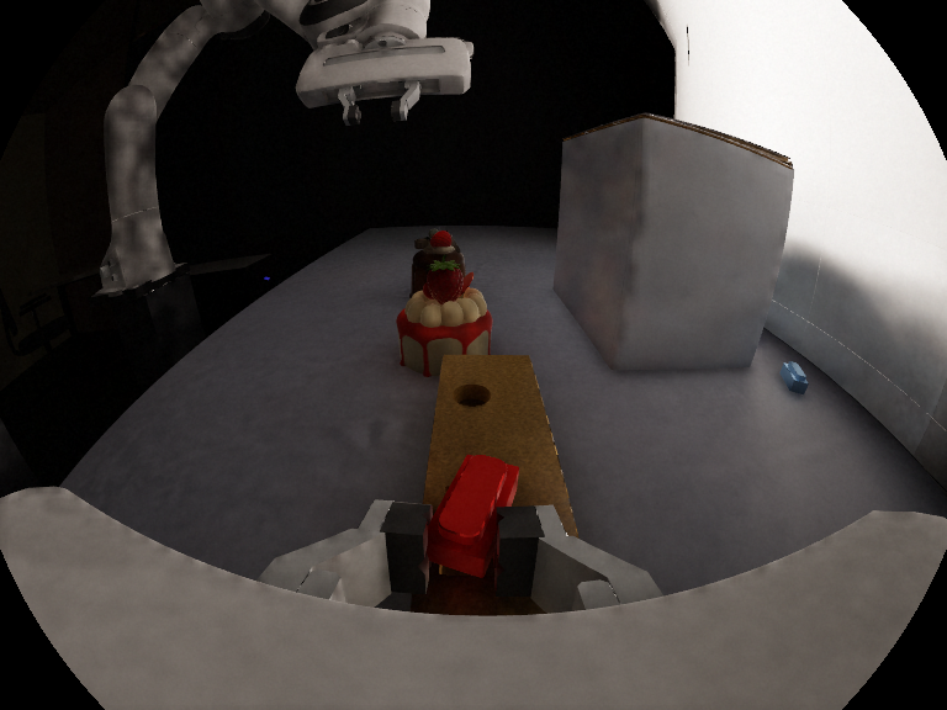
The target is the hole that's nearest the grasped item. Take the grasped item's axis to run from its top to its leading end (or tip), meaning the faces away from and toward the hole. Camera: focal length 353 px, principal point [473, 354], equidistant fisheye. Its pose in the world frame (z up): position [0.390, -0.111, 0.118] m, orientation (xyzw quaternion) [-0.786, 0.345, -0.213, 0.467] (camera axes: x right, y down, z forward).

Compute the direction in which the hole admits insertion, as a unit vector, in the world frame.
[0.00, 0.00, -1.00]
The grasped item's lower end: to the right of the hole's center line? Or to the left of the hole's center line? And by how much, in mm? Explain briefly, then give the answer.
Leading end at [474, 522], hole at [471, 527]
Gap along the axis ≈ 8.2 mm
Pushed straight in, it lands at [473, 537]
Its miss has a component of 2.3 px right
Scale that way ≈ 3.4 px/mm
Offset = 2.3 / 3.4 = 0.7 mm
So: right, 0.7 mm
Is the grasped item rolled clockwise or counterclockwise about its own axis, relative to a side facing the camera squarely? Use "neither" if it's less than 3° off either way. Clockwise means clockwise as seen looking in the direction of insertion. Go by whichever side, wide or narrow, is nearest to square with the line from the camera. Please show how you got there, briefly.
Across its leading end, its midline runs from [447, 514] to [502, 530]
Square to the camera, that would run from [444, 521] to [503, 522]
So it's rolled about 19° clockwise
So: clockwise
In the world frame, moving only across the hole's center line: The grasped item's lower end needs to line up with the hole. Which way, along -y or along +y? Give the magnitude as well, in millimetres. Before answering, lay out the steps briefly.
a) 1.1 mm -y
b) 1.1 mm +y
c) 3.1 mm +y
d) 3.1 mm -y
Move right ≈ -0.7 mm, along [0.66, -0.75, 0.00]
Move to the far side ≈ 3.9 mm, along [0.75, 0.66, 0.00]
y: -0.7 × -0.75 + 3.9 × 0.66 = 3.1 mm
So: c
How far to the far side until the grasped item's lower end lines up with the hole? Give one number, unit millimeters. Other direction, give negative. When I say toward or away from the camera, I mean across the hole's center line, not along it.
3.9
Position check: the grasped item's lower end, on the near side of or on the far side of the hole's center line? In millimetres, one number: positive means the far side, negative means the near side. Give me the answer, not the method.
-3.9
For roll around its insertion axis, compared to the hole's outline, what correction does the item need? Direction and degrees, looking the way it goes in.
Counterclockwise 20°
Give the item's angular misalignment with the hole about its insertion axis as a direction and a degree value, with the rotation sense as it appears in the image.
clockwise 20 deg
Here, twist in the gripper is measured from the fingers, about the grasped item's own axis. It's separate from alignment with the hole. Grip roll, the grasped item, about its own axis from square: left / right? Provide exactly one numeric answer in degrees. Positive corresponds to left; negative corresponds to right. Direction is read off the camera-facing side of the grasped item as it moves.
19
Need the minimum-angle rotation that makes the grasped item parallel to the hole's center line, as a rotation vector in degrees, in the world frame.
[0, 0, 0]
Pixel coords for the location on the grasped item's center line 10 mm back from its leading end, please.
[474, 501]
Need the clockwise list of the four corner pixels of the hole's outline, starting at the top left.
[445, 486], [498, 486], [504, 574], [439, 574]
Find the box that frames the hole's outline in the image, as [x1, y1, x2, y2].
[439, 486, 504, 574]
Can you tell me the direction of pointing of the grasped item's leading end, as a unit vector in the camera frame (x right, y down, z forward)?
[-0.01, 0.88, 0.48]
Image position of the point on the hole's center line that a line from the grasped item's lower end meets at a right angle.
[471, 511]
